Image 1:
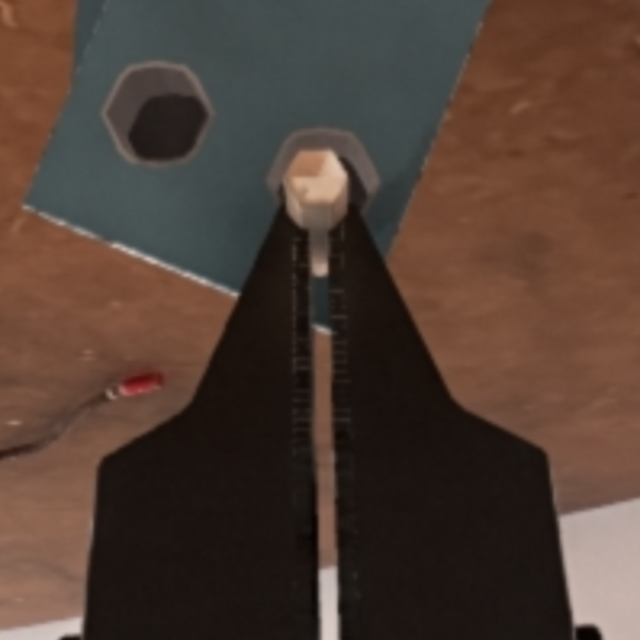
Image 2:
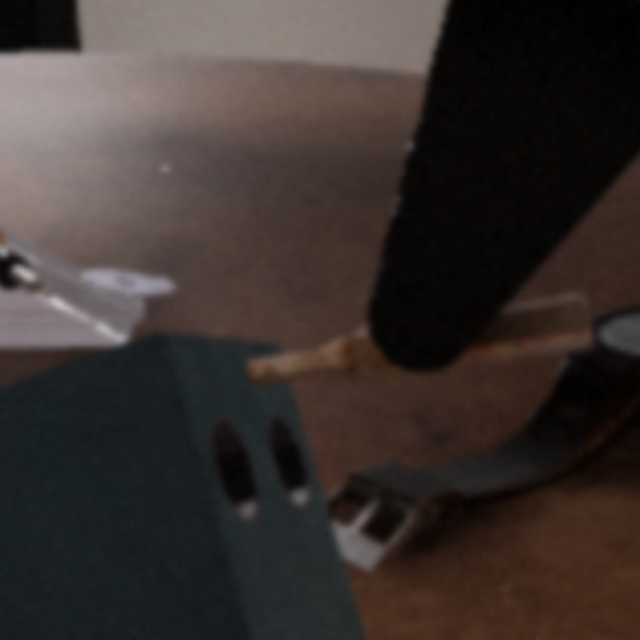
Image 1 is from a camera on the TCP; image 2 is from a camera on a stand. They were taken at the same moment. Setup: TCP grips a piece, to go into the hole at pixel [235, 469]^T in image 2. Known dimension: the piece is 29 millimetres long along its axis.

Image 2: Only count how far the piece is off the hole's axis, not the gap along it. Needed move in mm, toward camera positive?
-2.1 mm

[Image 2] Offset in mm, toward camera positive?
2.1 mm

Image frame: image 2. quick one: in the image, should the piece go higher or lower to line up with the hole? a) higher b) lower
b

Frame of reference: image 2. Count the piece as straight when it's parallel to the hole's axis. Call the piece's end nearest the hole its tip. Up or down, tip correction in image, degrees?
Down 8.9°

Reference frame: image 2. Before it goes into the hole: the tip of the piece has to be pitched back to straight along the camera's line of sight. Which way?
Away from the lens
